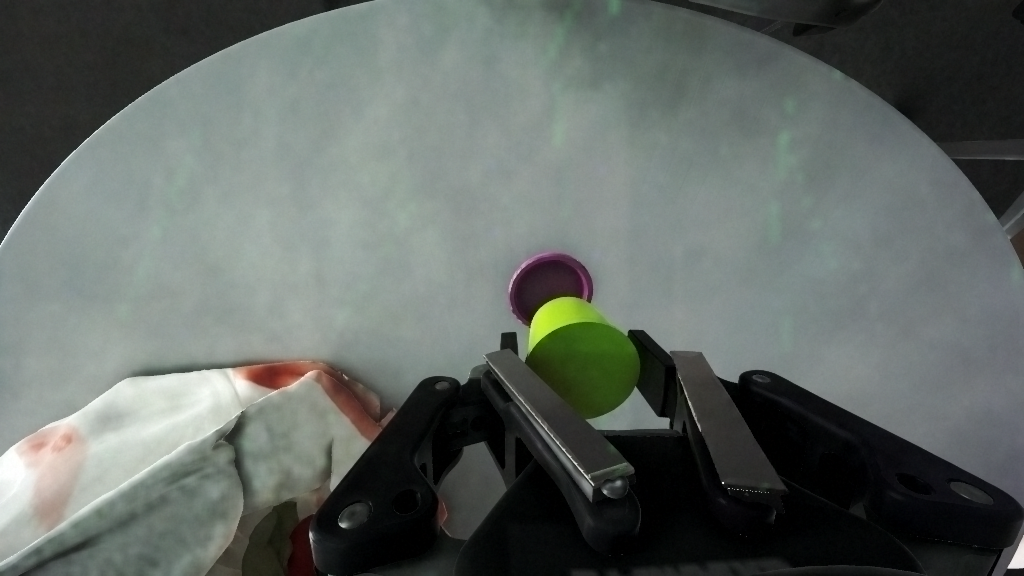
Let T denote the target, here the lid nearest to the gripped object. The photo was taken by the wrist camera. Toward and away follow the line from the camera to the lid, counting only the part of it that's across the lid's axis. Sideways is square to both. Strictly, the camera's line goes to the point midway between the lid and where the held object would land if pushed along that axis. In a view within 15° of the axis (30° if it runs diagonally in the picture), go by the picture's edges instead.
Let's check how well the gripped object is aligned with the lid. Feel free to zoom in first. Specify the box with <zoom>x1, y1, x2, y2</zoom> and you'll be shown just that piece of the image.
<zoom>470, 230, 640, 400</zoom>
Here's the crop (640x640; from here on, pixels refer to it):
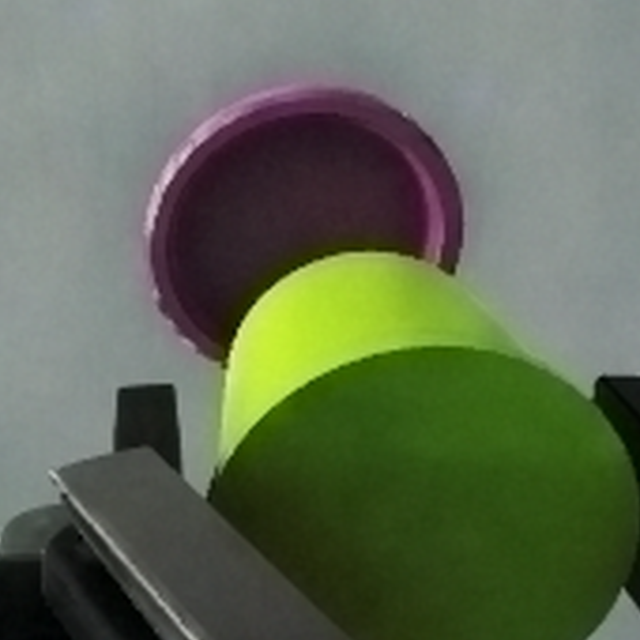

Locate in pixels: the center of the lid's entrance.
(303, 241)

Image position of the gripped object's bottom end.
(360, 368)

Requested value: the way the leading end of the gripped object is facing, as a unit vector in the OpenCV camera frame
[-0.04, -0.28, 0.96]

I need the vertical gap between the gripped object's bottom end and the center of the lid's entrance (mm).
26.3

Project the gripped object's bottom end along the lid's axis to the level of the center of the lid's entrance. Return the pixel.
(333, 301)

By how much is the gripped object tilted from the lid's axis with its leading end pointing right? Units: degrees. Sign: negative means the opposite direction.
-1.5

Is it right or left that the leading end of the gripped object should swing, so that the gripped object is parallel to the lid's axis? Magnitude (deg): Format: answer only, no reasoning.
1.5° right

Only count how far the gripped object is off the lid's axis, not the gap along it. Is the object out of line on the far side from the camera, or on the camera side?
On the far side from the camera, 11.4 mm.

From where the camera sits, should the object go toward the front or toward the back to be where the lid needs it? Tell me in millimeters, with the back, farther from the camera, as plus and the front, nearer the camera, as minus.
-11.4 mm
